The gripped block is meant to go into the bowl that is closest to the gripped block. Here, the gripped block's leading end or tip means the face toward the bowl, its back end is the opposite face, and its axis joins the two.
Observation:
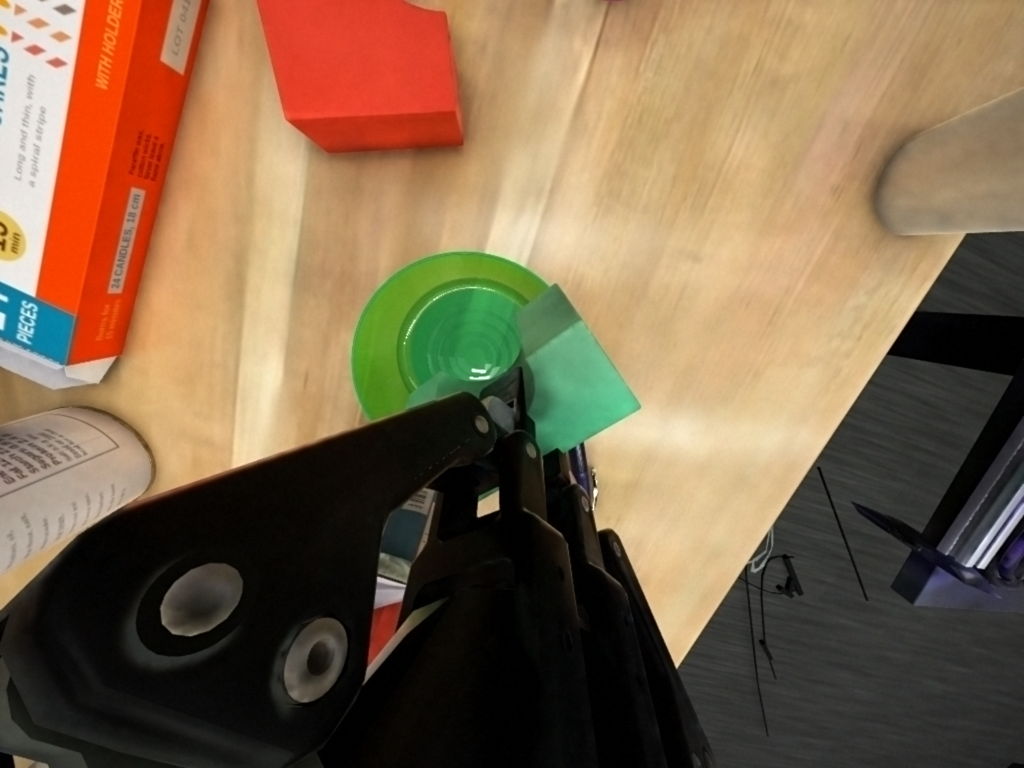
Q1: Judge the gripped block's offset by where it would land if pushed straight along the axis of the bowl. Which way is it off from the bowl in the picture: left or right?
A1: Right
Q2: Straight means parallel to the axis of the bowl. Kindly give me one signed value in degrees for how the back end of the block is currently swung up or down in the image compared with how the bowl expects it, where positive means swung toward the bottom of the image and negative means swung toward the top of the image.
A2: +15.5°
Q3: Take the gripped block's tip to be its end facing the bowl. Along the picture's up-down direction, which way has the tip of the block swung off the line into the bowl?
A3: Upward
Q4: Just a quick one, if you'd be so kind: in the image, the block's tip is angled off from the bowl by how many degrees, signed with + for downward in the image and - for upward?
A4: -15.5°
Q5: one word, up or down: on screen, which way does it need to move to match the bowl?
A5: down
